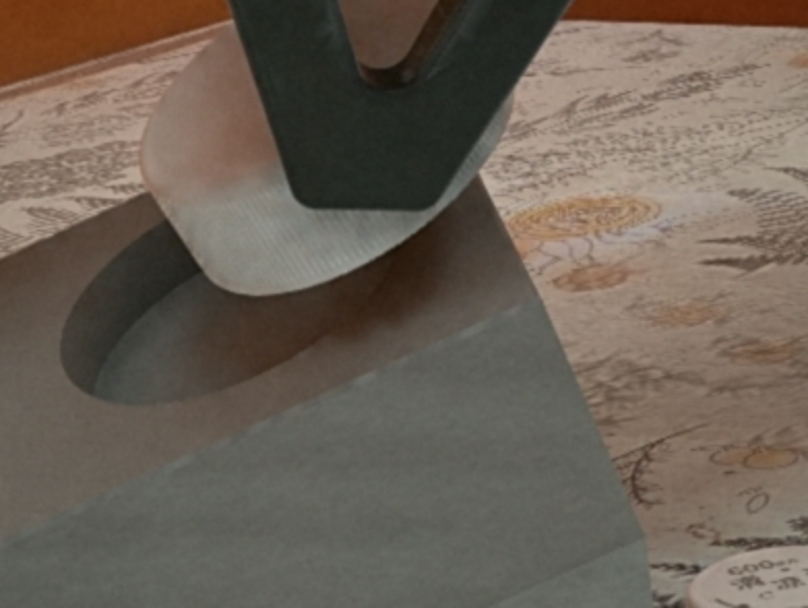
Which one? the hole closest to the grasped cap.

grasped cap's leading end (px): x=354, y=167
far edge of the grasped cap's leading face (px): x=315, y=98
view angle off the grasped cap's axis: 63°
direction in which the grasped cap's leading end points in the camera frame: [0.51, 0.69, 0.51]
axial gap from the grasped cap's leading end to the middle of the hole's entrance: 10.1 mm
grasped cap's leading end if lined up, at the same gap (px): x=192, y=210
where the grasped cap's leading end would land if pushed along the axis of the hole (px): x=389, y=241
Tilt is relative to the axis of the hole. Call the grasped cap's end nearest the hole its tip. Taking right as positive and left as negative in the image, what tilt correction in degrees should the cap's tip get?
-8°
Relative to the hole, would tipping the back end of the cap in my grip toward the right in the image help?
Yes
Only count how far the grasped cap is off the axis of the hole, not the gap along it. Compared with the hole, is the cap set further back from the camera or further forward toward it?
Further forward
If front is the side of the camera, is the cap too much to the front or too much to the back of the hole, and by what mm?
Too much to the front, 7.7 mm.
